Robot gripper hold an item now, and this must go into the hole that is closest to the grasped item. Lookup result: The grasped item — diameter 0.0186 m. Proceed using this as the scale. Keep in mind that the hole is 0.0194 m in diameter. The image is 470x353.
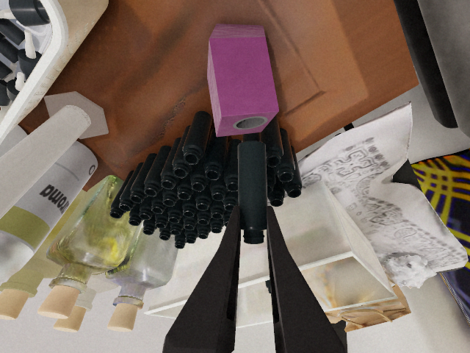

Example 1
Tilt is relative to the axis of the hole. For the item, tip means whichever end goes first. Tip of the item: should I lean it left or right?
Left.

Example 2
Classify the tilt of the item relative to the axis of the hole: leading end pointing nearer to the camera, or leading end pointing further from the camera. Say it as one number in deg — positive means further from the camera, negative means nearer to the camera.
4

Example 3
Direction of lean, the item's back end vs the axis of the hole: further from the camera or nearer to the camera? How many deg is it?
4° nearer

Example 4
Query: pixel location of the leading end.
(251, 144)

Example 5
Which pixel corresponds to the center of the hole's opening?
(250, 123)

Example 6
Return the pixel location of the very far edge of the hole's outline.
(250, 127)

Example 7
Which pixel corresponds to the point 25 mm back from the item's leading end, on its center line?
(252, 181)

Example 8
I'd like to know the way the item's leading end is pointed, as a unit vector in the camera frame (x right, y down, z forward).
[-0.01, -0.99, 0.15]

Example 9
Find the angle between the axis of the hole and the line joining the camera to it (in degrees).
72

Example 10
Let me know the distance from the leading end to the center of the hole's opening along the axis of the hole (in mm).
15

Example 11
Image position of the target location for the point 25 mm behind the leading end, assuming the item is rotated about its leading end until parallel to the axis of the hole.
(257, 181)

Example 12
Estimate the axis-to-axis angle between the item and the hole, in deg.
9
